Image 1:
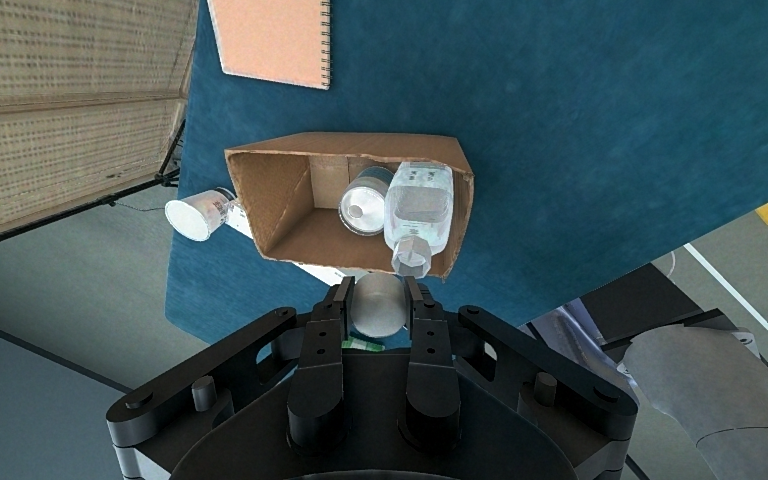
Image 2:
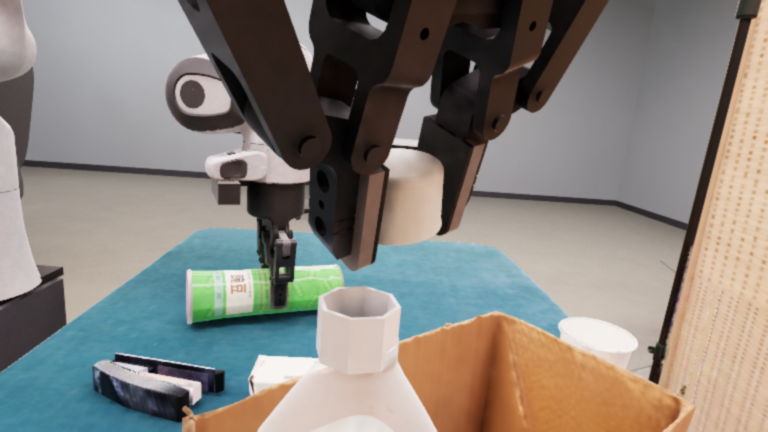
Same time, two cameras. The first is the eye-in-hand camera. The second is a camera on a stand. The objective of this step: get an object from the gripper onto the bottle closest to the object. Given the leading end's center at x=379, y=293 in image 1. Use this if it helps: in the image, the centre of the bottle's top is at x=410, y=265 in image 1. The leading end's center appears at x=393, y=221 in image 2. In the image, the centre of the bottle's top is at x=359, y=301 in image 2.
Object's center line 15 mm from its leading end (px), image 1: x=378, y=310
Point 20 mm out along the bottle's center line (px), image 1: x=406, y=286
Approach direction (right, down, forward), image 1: [0.20, -0.54, 0.81]
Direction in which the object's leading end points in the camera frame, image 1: [-0.01, -0.43, 0.90]
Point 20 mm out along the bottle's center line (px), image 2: x=364, y=240
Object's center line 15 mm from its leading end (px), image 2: x=394, y=180
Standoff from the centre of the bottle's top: 23.1 mm
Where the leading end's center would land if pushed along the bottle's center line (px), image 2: x=387, y=285
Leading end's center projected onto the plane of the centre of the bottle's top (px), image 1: x=386, y=269
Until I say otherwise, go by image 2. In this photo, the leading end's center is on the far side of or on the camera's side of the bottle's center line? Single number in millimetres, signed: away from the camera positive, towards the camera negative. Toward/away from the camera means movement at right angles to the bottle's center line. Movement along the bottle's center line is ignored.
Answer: 15.3
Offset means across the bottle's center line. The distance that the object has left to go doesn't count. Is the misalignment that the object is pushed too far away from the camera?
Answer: Yes
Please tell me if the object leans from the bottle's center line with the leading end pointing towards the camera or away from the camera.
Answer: Away
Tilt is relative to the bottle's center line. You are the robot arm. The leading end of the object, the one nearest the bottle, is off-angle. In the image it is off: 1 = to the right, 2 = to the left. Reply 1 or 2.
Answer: 1
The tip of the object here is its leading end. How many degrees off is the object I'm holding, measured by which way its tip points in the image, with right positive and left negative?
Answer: 4.4°
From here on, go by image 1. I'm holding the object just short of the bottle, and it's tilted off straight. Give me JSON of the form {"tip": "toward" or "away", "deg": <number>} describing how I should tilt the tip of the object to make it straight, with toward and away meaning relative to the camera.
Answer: {"tip": "toward", "deg": 10.2}
